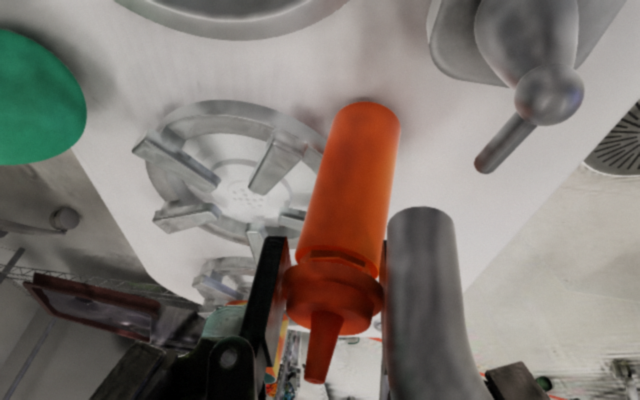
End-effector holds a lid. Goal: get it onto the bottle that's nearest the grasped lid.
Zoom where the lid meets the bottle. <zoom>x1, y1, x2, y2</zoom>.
<zoom>200, 70, 530, 400</zoom>
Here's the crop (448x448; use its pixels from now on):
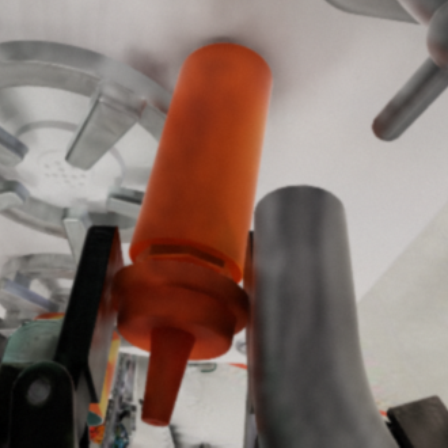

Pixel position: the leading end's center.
(180, 293)

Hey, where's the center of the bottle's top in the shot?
(182, 278)

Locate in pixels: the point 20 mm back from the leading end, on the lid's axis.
(169, 373)

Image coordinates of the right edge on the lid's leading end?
(249, 304)

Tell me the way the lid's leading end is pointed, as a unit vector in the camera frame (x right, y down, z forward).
[0.15, -0.77, 0.62]

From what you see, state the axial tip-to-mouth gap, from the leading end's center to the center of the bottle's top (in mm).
13.4

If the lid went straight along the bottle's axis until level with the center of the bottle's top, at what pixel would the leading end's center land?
(187, 247)

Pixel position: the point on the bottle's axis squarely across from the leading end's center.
(175, 321)

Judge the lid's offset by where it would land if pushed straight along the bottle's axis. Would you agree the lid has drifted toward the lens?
Yes
